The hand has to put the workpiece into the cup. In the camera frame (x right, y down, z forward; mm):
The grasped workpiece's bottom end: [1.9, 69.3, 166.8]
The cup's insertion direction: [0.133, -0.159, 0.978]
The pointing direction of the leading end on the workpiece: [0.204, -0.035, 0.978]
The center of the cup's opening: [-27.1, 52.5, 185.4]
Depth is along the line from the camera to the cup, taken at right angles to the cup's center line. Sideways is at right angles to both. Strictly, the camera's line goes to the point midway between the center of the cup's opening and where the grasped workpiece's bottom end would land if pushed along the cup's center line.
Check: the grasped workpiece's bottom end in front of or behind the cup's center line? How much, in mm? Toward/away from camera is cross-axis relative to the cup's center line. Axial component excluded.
Behind, 1.3 mm
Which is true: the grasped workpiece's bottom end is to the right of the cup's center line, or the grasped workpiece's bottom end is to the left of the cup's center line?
Right
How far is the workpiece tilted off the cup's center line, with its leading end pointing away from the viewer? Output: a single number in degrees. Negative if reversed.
+5
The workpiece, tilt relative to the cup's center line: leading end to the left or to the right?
Right
